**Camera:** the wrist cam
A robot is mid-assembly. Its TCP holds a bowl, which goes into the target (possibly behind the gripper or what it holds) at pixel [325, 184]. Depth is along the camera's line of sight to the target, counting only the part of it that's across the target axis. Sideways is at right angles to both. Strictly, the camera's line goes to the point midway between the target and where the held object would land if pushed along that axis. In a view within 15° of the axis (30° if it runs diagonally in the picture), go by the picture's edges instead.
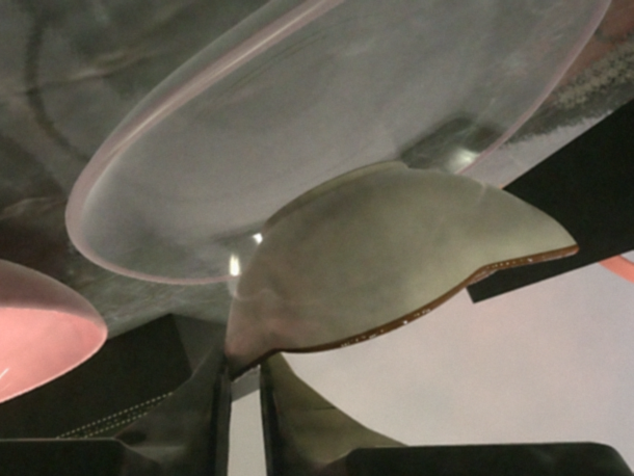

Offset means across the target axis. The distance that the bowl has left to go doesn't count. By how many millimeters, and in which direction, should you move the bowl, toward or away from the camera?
7.8 mm toward the camera
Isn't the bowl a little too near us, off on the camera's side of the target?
No
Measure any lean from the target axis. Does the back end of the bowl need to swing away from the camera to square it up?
No
